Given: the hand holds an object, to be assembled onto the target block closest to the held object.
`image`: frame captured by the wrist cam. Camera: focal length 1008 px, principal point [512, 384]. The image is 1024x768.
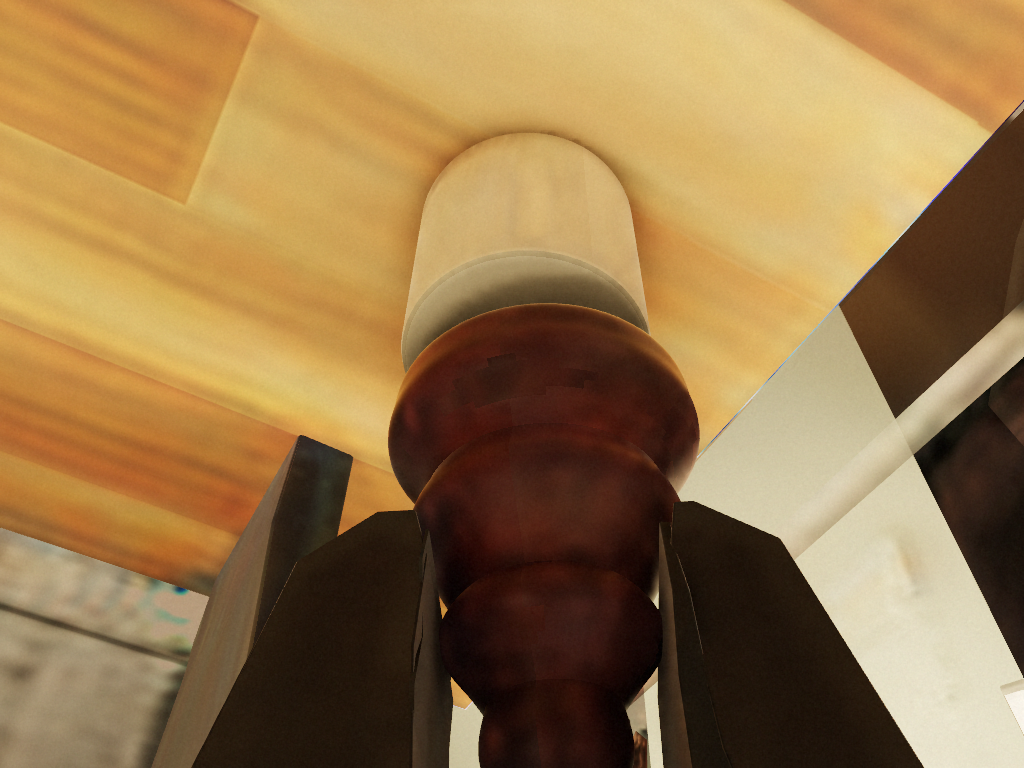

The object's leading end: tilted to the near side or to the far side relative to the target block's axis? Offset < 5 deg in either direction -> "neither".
near side

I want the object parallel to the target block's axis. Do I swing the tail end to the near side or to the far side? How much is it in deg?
near side, 7.1 deg

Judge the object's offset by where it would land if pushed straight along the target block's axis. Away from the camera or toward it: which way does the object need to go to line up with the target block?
toward

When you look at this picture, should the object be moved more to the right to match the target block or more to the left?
left

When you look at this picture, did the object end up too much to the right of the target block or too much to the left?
right

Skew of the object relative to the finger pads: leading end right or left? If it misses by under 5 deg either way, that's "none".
none

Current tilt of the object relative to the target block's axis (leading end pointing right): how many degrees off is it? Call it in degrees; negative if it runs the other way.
-1.3

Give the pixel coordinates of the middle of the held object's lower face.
[541, 394]

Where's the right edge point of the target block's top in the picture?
[653, 359]

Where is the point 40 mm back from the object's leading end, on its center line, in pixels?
[555, 731]

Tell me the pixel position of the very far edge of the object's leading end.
[540, 477]

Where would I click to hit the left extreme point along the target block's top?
[399, 361]

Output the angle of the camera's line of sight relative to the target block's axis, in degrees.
37.4 deg

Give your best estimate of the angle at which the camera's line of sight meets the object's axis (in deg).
46.5 deg

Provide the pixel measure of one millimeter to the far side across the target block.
7.0

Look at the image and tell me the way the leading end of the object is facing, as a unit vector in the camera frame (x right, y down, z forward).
[-0.01, -0.72, 0.70]

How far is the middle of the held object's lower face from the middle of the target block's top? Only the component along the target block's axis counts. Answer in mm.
2 mm

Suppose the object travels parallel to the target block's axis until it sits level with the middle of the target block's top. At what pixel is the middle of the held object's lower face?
[541, 382]

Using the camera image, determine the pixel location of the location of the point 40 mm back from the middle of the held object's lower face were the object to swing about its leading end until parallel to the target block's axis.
[545, 701]
